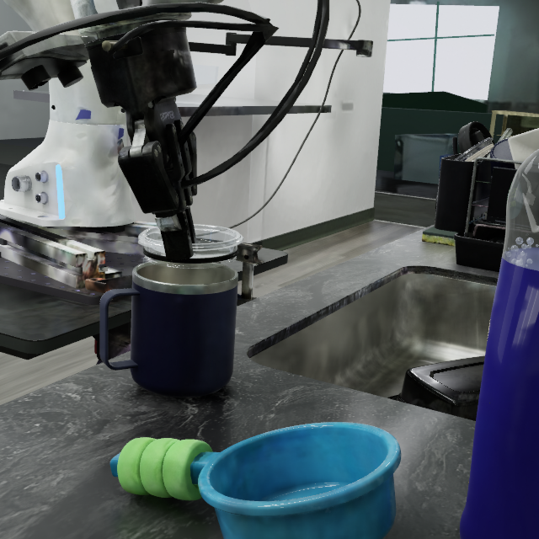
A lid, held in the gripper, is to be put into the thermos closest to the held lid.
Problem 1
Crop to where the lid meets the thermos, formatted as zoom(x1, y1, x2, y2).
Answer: zoom(90, 160, 300, 370)
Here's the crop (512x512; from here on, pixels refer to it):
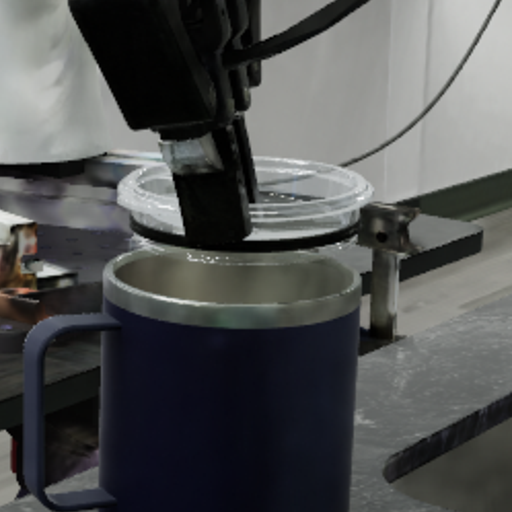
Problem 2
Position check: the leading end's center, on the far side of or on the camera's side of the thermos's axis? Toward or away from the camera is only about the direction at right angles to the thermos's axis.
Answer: Far side
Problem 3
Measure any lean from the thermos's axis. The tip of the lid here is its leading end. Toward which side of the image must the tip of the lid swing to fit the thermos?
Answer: Left
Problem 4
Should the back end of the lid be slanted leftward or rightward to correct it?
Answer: It should be slanted rightward.
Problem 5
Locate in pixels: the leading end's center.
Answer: (246, 241)
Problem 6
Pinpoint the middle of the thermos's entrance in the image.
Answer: (233, 271)
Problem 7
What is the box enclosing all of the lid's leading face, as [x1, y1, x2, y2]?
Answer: [134, 216, 356, 269]
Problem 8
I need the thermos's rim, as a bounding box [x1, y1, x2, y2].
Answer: [112, 243, 352, 303]
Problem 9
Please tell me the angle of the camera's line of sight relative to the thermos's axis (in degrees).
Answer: 76 degrees
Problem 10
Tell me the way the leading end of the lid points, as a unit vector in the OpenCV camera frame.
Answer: [-0.03, 0.97, 0.25]
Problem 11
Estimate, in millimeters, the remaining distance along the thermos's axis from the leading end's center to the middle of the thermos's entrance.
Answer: 6.7 mm
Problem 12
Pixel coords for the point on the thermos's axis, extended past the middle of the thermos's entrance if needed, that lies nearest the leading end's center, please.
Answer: (234, 252)
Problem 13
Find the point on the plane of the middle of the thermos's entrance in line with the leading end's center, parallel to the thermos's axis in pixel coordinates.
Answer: (245, 259)
